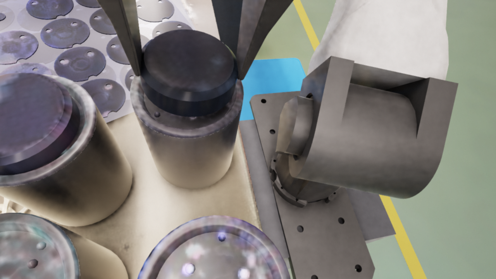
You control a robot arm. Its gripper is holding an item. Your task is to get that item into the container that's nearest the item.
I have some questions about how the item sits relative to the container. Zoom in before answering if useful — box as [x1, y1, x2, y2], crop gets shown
[80, 0, 260, 180]
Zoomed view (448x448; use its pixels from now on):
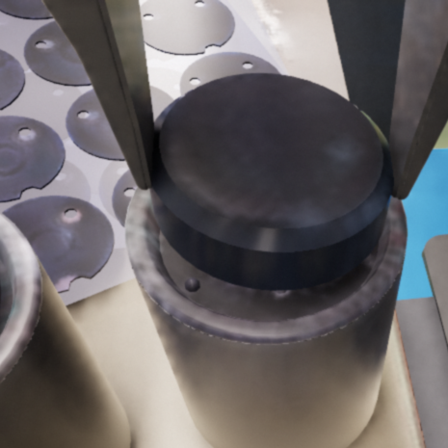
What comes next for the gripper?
Swing the item's upper end 4 deg left, pivoting on its lower end. Shift the item 1.2 mm left and 2.7 mm towards the camera. Then push it straight in.
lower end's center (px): [273, 198]
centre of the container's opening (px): [270, 218]
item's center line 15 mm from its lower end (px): [274, 154]
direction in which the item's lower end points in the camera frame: [-0.20, 0.52, 0.83]
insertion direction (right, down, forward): [-0.13, 0.49, 0.86]
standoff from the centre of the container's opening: 4.7 mm
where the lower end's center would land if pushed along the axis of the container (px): [274, 210]
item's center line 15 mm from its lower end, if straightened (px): [270, 155]
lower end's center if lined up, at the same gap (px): [269, 206]
